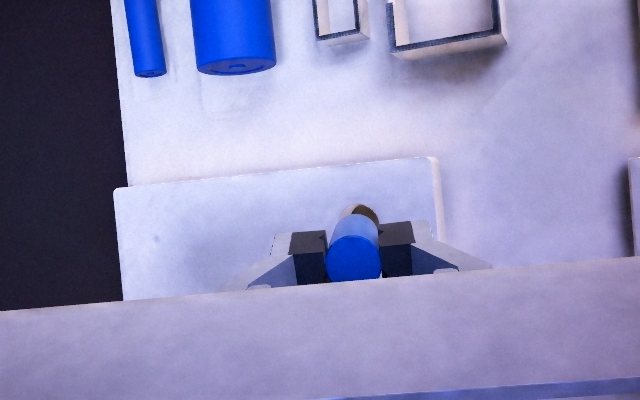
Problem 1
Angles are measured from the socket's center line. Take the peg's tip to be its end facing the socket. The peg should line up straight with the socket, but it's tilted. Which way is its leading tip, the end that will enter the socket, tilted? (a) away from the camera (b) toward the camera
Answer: a
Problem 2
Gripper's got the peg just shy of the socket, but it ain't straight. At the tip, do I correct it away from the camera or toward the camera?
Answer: Toward
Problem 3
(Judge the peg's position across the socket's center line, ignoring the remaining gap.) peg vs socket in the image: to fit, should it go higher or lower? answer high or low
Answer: high
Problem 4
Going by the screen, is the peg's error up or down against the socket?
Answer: The error is down on the screen.
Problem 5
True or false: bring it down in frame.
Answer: False
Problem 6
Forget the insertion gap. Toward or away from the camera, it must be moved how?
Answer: Away from the camera
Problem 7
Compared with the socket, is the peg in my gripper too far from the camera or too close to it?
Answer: It's too close to the camera.
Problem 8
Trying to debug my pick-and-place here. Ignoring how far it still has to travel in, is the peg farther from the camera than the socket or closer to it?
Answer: Closer
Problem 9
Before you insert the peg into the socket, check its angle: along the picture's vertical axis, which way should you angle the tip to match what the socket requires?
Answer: Down
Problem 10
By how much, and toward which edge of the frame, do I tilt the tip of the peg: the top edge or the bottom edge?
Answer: 7.8° toward the bottom edge
